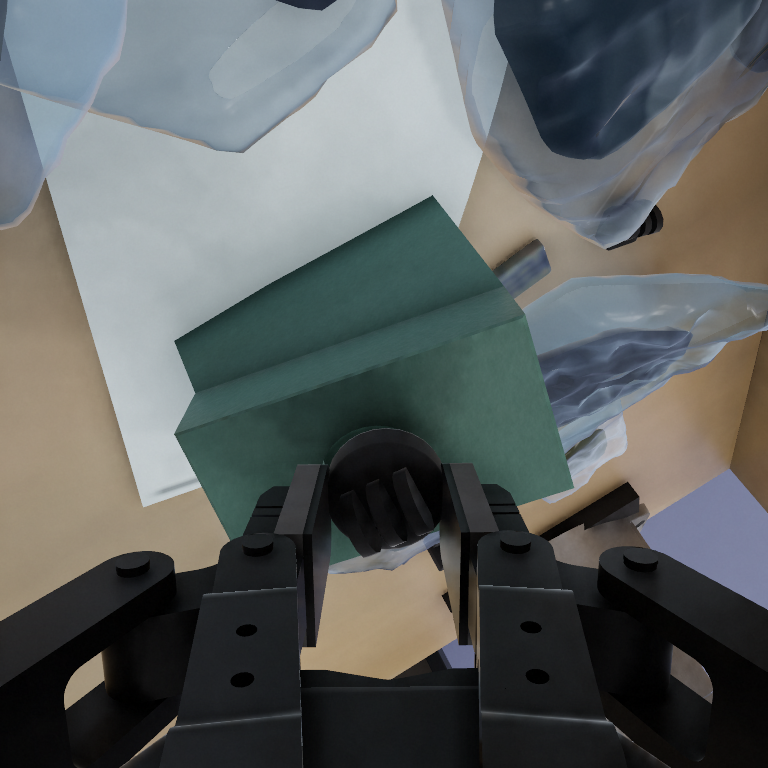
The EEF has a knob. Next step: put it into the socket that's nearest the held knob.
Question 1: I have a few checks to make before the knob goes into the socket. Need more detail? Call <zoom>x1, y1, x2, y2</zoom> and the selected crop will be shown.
<zoom>280, 340, 530, 590</zoom>
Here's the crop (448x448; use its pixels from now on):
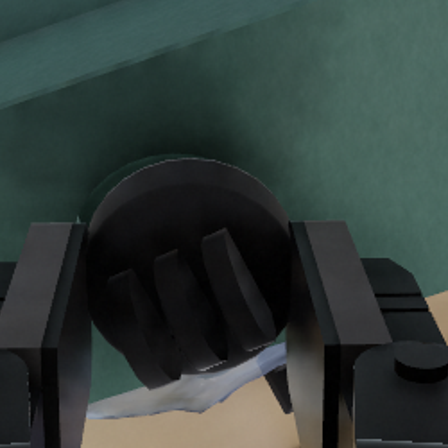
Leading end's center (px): (190, 250)
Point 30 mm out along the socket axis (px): (182, 375)
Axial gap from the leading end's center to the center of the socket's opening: 0.0106 m
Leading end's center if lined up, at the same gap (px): (176, 285)
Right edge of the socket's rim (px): (274, 236)
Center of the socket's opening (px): (174, 244)
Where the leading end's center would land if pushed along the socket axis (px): (186, 210)
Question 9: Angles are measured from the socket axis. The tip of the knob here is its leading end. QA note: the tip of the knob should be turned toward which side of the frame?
Left
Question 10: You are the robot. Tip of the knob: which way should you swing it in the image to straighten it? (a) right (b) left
b
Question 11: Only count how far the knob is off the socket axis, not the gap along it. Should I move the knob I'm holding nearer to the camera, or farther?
I should move it farther.
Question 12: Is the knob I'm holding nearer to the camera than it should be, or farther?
It's nearer than it should be.
